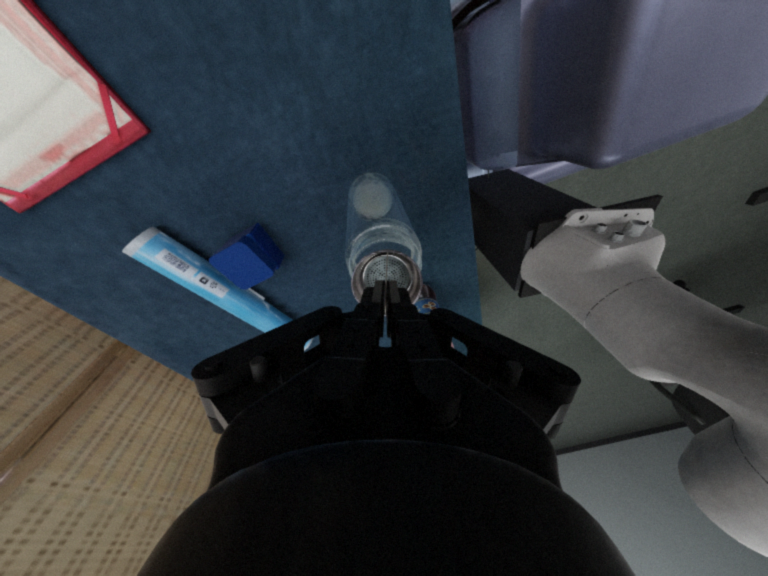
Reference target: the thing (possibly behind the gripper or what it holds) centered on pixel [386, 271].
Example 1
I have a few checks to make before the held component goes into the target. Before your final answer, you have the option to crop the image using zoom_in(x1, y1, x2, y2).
zoom_in(330, 210, 460, 340)
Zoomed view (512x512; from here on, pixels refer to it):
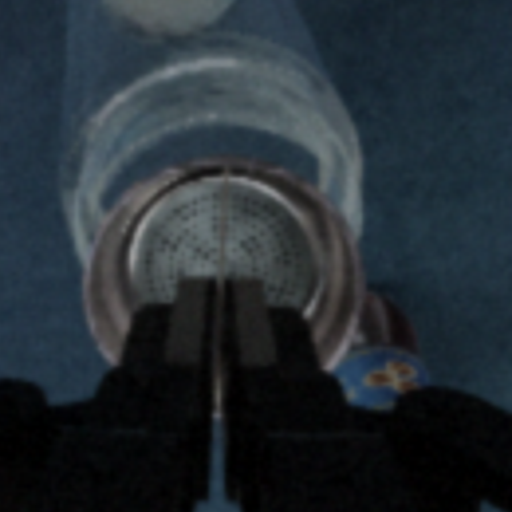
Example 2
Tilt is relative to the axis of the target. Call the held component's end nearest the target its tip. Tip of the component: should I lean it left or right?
Left.
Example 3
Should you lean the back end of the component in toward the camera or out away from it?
away
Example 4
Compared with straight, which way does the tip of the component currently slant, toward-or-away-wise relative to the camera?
Away from the camera
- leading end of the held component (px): [222, 268]
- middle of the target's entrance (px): [222, 241]
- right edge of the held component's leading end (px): [331, 248]
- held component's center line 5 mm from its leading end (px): [223, 277]
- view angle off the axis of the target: 35°
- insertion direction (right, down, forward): [-0.11, -0.63, 0.77]
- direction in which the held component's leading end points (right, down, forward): [0.00, -0.38, 0.92]
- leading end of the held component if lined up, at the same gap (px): [227, 267]
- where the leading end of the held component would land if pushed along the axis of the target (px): [217, 242]
